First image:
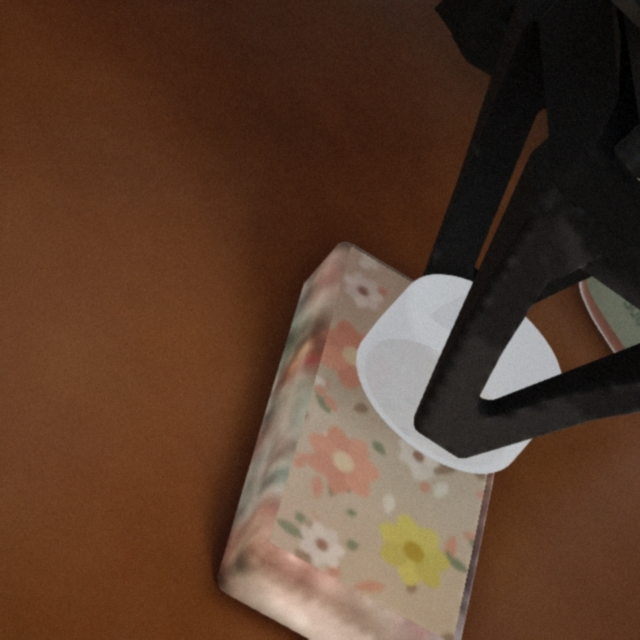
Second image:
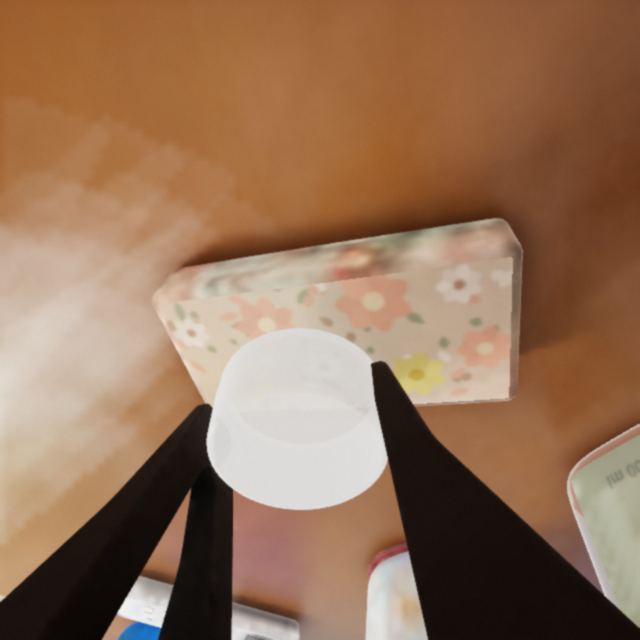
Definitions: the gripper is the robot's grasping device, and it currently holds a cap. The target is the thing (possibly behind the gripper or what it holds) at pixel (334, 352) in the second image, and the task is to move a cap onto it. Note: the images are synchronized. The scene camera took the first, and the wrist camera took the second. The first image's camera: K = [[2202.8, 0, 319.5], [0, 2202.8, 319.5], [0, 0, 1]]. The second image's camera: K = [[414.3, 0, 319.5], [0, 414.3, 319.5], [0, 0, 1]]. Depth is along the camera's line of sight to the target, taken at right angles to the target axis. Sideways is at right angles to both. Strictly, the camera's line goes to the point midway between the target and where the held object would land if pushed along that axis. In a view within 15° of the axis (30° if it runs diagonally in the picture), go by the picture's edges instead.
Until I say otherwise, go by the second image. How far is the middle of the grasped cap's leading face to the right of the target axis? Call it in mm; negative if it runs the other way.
-6.5

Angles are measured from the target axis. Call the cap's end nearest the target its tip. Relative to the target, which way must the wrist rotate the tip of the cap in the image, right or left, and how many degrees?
Right, 7 degrees

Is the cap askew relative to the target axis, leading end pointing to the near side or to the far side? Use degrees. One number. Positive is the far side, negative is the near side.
5

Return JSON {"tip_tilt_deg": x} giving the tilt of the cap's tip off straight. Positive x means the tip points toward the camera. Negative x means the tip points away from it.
{"tip_tilt_deg": -5}
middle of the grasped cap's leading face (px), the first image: (436, 401)
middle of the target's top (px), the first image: (401, 431)
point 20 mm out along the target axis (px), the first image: (448, 384)
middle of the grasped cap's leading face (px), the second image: (302, 394)
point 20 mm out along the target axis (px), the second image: (325, 399)
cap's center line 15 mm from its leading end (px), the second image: (299, 437)
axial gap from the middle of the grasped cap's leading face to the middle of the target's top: 19.3 mm
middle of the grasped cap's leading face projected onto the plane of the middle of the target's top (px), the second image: (313, 350)
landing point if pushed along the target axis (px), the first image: (391, 446)
